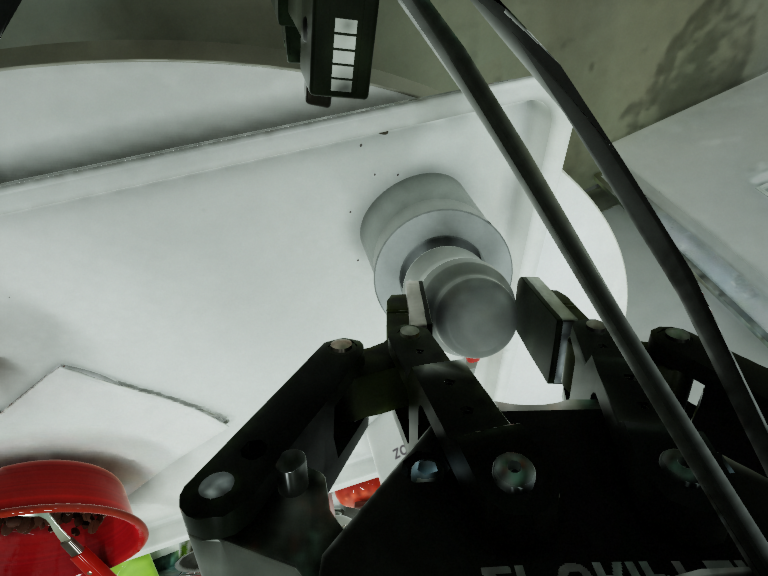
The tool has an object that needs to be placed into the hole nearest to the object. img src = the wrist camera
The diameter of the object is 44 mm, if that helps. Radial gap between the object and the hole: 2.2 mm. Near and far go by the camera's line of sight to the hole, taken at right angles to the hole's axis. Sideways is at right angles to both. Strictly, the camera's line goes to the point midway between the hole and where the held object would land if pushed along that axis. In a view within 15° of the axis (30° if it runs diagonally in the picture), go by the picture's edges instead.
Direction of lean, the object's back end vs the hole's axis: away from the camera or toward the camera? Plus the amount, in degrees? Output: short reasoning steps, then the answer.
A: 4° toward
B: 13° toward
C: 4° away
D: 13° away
Leading end at (447,290)
50 mm back along its center line: (467,309)
If it were straight, that would be at (467,340)
The difference has a component of 26.4 px toward the camera
At about 2.27 px/mm, that's 26.4 / 2.27 = 11.6 mm
Its back end leans asin(11.6 / 50) = 13° that way, so its leading end points away from the camera
Answer: B
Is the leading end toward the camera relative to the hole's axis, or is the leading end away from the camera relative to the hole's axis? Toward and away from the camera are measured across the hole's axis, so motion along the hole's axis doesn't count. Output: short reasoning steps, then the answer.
Leading end at (447,290), hole at (443,278)
Gap along the axis ≈ 25.4 mm
Pushed straight in, it lands at (439,272)
Its miss has a component of 6.5 px toward the camera
Scale that way ≈ 1.69 px/mm
Offset = 6.5 / 1.69 = 3.8 mm
Answer: Toward
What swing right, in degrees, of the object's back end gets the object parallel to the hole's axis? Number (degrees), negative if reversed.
-5
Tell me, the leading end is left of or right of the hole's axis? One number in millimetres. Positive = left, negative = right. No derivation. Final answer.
0.7
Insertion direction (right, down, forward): [-0.03, -0.38, 0.92]
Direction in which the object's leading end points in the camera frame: [-0.02, -0.14, 0.99]
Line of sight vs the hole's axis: 23°
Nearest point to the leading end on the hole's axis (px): (451,296)
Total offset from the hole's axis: 3.9 mm
